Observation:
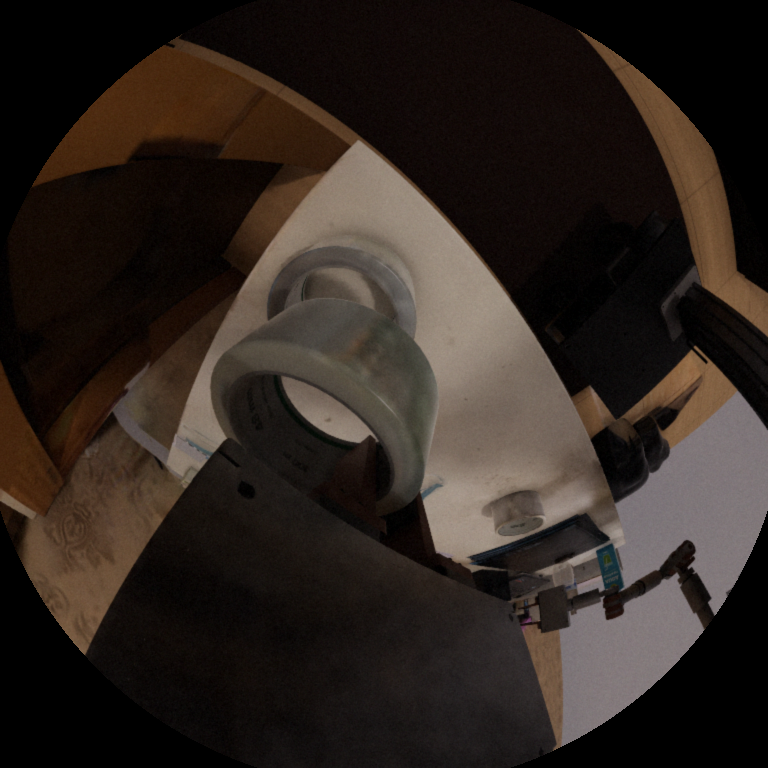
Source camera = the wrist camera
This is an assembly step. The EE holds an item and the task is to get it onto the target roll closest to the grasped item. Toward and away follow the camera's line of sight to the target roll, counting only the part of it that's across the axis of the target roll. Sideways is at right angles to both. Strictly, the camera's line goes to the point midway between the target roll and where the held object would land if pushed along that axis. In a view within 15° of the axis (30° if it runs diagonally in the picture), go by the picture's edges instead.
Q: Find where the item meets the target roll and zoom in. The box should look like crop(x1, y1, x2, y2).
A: crop(200, 140, 550, 490)
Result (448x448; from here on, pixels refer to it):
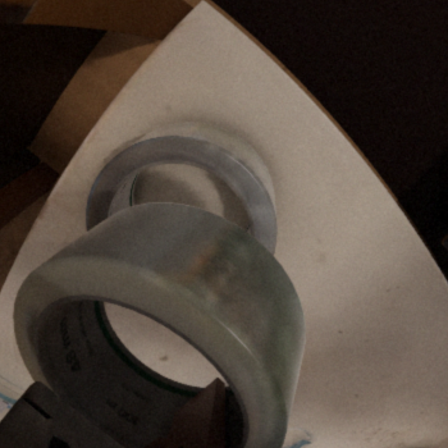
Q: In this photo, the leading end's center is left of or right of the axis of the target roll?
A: right
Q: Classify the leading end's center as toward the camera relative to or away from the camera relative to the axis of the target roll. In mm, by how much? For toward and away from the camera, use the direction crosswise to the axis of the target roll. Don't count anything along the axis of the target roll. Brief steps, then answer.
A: Leading end at (180, 321), target roll at (176, 235)
Gap along the axis ≈ 48.7 mm
Pushed straight on, it lands at (197, 263)
Its miss has a component of 18.6 px away from the camera
Scale that way ≈ 1.62 px/mm
Offset = 18.6 / 1.62 = 11.5 mm
=> 11.5 mm away
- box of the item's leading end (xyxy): [79, 201, 305, 406]
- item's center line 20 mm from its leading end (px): (161, 351)
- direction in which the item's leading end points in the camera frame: [0.27, -0.56, 0.78]
